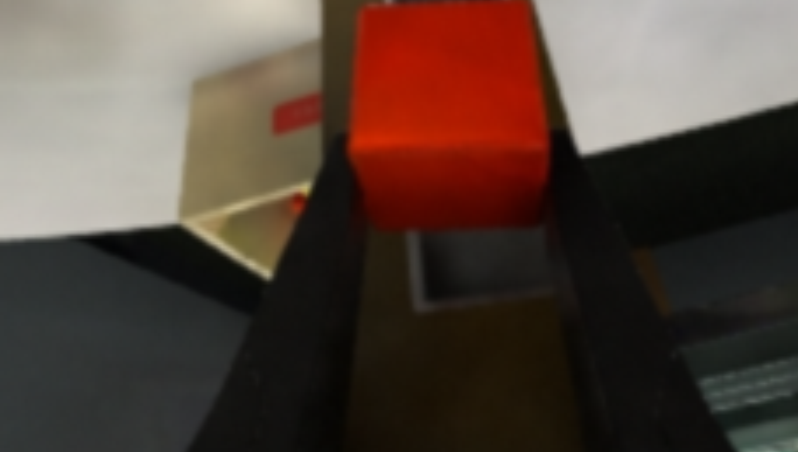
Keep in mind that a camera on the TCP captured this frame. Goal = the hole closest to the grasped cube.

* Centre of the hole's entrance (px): (485, 220)
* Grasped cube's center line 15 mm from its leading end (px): (449, 113)
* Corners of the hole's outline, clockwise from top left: (407, 165), (540, 147), (574, 282), (421, 302)
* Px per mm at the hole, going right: 4.6
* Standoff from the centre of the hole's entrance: 30.7 mm
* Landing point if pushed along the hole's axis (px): (462, 223)
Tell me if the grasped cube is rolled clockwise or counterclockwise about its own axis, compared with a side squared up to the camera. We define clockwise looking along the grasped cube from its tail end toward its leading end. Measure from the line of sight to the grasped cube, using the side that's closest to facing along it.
Clockwise
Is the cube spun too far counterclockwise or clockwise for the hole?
Clockwise
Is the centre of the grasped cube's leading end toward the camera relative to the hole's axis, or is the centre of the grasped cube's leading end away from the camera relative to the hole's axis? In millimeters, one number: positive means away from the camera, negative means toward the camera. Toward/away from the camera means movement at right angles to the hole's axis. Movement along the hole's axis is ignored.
-0.5
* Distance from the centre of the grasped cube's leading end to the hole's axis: 5.2 mm
